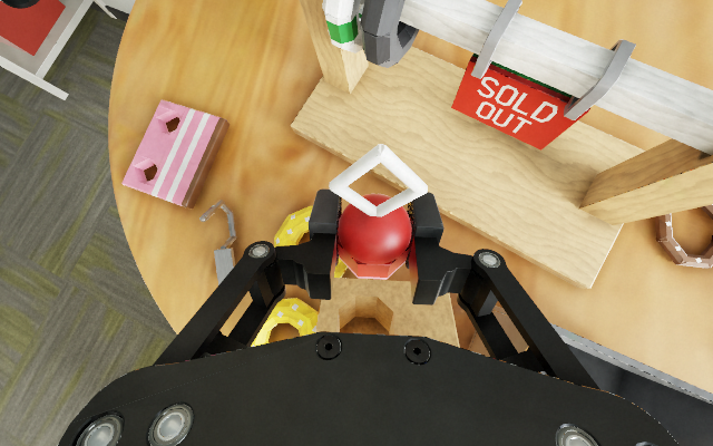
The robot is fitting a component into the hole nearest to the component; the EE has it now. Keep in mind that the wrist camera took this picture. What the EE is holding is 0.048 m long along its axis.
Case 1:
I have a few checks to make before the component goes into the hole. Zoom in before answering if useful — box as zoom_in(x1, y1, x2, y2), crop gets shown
zoom_in(180, 30, 550, 400)
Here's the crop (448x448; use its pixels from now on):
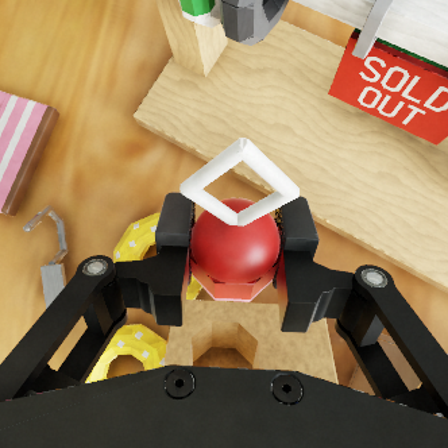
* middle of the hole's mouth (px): (224, 352)
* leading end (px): (233, 263)
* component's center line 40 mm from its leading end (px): (240, 174)
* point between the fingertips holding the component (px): (234, 226)
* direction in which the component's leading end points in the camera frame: [0.02, 0.48, 0.88]
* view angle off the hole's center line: 26°
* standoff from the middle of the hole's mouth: 37 mm
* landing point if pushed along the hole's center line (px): (227, 330)
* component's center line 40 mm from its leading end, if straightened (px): (244, 135)
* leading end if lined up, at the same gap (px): (229, 287)
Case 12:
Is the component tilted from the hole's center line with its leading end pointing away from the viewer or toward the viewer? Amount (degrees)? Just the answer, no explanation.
away, 16°
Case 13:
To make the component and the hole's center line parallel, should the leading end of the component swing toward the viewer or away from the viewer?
toward
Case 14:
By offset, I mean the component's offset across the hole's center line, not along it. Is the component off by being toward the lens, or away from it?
Away from the lens, 8 mm.
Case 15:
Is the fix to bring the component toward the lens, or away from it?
Toward the lens, 8 mm.
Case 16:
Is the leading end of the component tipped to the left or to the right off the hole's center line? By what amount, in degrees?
0°
